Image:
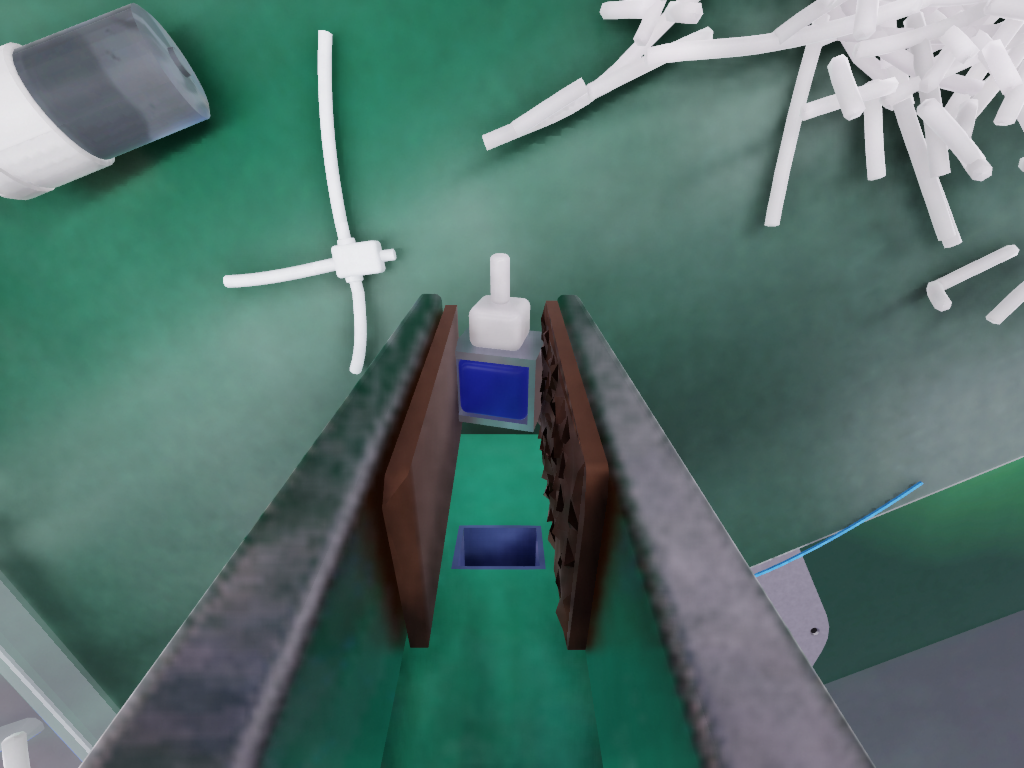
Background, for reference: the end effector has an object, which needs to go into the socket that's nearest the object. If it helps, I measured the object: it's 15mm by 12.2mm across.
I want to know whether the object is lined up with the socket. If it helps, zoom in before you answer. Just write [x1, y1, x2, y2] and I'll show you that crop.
[220, 170, 760, 710]
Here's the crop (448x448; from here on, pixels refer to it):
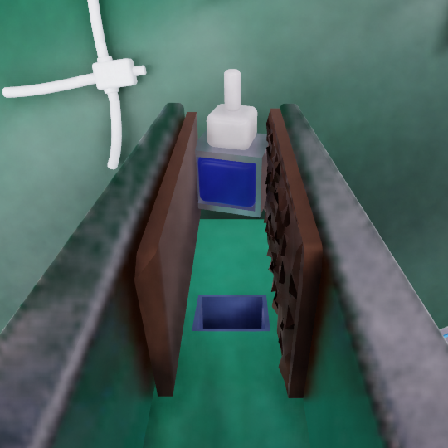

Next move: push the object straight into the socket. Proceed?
No. Swing the object's back end 13° away from the viewer, pivoting on its leading end. Turn it 14° anticlockwise, as seen from its back end. Shift the object 2 mm toward the viewer. Then guide it straight in.

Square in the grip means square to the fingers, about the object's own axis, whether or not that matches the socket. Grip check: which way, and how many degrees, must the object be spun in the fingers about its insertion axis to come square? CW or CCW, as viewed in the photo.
CCW 15°

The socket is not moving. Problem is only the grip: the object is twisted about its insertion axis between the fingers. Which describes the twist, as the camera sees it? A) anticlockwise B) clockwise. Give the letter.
B

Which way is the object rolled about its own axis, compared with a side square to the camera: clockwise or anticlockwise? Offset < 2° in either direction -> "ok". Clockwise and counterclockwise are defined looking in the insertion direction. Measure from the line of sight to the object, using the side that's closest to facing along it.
clockwise
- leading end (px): (233, 198)
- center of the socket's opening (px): (231, 311)
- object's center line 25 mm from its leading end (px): (232, 90)
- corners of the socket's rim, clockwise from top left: (202, 296), (262, 296), (265, 328), (196, 328)
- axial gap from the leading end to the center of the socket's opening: 29 mm
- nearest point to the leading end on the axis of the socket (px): (231, 200)
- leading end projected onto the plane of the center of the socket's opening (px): (233, 307)
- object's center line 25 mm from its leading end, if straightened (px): (232, 85)
